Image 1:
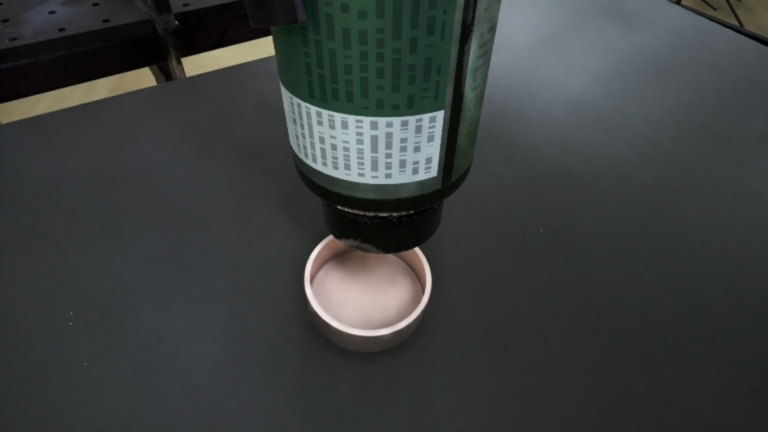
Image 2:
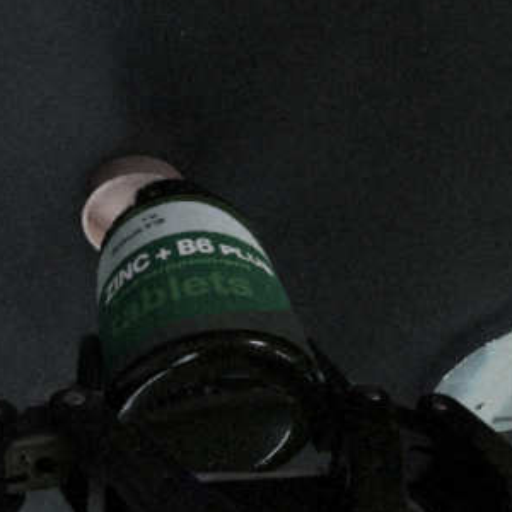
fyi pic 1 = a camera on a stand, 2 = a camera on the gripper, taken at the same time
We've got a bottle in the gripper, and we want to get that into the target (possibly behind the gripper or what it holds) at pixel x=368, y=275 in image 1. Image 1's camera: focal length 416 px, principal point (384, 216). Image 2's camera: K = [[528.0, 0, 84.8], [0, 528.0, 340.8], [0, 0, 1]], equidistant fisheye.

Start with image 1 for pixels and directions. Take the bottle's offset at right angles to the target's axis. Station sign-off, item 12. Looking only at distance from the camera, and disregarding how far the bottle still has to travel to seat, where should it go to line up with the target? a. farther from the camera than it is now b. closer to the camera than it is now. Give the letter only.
b
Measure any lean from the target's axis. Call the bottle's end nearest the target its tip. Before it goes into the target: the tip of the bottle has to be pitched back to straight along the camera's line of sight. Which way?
Away from the lens
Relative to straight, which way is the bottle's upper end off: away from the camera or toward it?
Its upper end is off away from the camera.
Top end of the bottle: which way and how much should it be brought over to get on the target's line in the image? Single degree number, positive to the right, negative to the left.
5°
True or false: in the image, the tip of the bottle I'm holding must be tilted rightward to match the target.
False
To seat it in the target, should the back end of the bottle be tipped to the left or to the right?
right
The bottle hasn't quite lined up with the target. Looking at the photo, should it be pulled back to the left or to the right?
It should be pulled back to the left.
